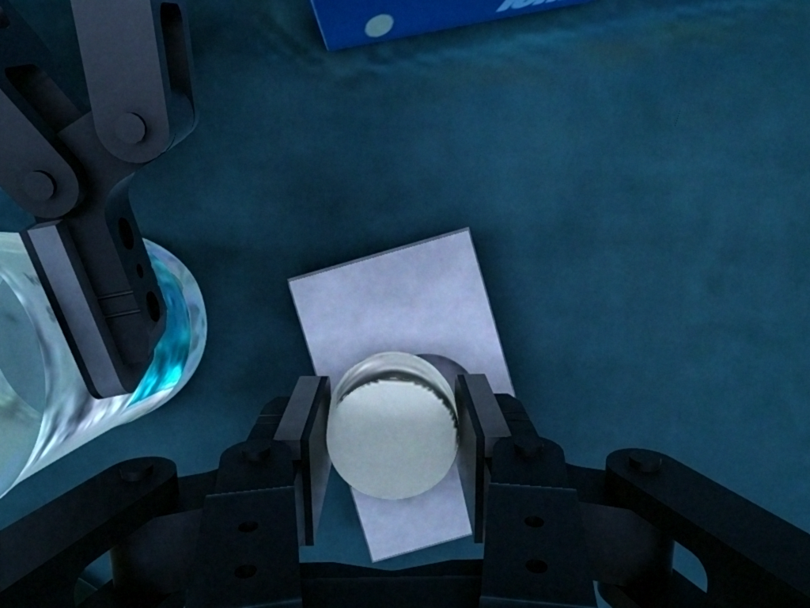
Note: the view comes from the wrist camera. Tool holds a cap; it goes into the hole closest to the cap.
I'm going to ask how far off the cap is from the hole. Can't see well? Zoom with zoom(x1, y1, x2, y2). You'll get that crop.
zoom(170, 180, 510, 520)
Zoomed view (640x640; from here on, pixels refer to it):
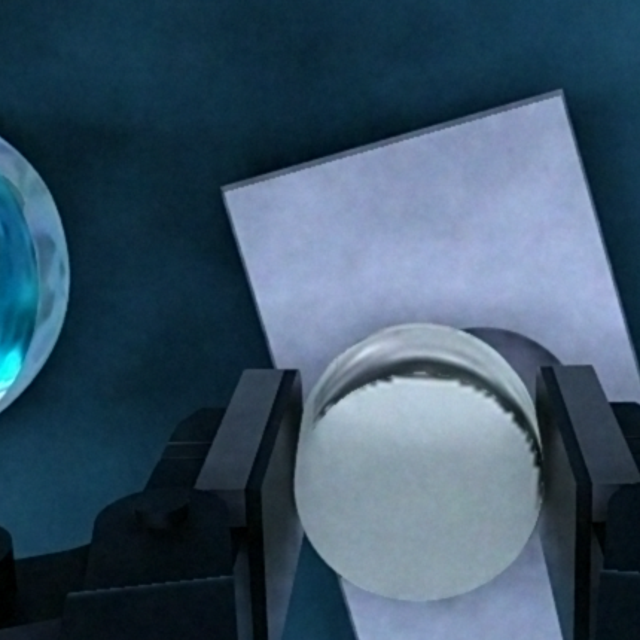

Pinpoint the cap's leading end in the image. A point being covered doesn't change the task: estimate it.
(419, 429)

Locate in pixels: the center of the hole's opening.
(481, 431)

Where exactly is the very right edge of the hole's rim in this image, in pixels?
(586, 430)

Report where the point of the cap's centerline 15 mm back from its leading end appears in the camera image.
(419, 476)

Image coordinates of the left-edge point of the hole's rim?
(376, 431)

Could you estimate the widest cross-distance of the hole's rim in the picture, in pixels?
210 px

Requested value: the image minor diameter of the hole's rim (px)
205 px

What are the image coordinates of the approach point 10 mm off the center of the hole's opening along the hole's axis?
(484, 447)

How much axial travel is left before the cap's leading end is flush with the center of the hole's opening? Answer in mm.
Unclear from nearly end-on: about 12 to 33 mm. A look from the side would settle it.

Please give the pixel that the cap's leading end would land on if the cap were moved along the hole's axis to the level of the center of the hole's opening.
(420, 384)

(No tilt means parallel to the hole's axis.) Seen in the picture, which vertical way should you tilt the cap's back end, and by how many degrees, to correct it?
Up, 9°

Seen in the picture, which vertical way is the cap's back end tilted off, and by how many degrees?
Down, 9°

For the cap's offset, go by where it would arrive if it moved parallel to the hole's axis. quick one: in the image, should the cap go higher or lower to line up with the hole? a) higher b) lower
b

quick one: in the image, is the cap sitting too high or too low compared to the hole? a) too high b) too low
a

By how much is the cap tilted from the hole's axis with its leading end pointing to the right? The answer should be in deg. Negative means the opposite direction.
-1

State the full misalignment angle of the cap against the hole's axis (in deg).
9°
